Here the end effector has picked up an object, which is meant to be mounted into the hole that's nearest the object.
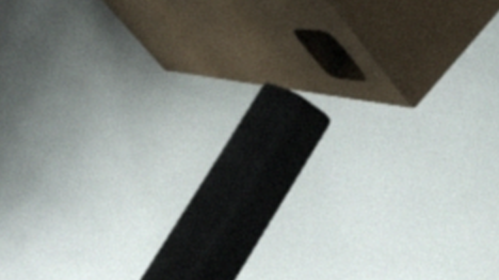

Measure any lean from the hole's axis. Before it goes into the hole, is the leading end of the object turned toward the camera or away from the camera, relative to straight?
toward

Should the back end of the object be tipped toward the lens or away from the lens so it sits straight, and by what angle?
Toward the lens, 10.2°

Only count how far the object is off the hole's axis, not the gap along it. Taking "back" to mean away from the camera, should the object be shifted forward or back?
forward

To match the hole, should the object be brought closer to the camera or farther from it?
Closer

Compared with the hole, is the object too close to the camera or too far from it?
Too far

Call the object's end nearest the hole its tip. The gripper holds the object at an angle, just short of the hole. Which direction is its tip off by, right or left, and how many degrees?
Left, 10.3 degrees

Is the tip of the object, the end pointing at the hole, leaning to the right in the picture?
No
